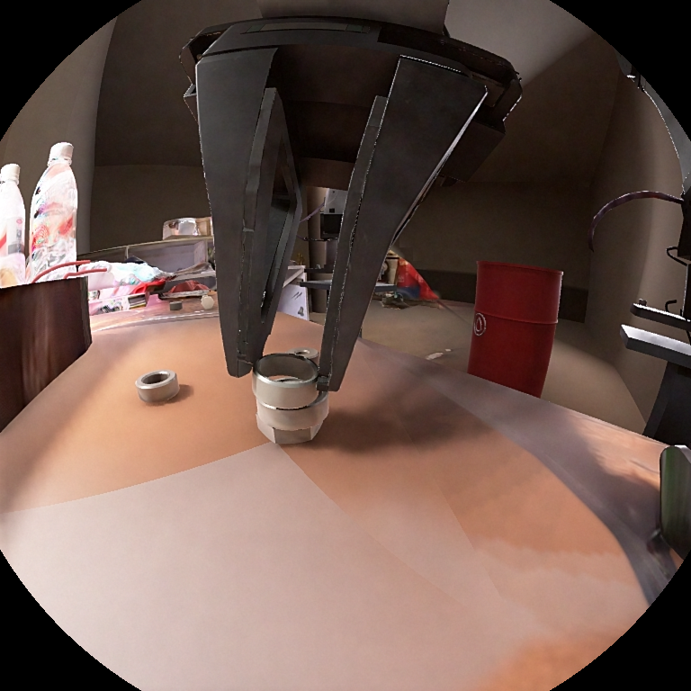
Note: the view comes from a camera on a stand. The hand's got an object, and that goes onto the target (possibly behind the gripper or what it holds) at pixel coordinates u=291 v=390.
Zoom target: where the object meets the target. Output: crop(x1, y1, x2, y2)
crop(190, 340, 340, 490)
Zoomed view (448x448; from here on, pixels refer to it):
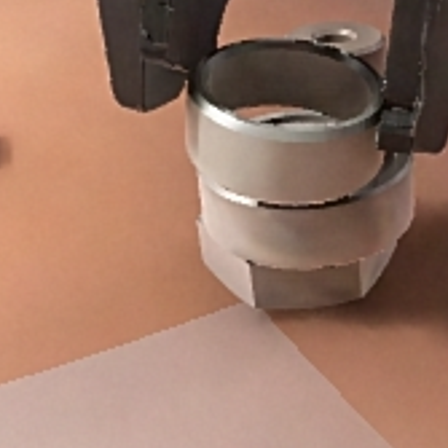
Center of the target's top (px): x=304, y=149
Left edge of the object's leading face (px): x=185, y=143
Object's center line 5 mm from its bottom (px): x=288, y=100
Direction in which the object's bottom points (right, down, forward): [-0.17, 0.91, 0.38]
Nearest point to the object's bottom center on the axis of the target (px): x=301, y=114
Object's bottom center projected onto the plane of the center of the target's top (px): x=288, y=186
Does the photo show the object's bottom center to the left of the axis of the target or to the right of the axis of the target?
Left
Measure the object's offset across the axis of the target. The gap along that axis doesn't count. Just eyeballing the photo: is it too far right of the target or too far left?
It's too far left.
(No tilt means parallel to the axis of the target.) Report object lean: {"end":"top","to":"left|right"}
{"end":"top","to":"right"}
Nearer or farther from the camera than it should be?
nearer
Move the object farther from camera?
Yes
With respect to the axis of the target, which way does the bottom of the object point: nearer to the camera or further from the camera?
Further
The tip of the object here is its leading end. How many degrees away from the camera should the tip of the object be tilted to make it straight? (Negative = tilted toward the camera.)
-7.7°
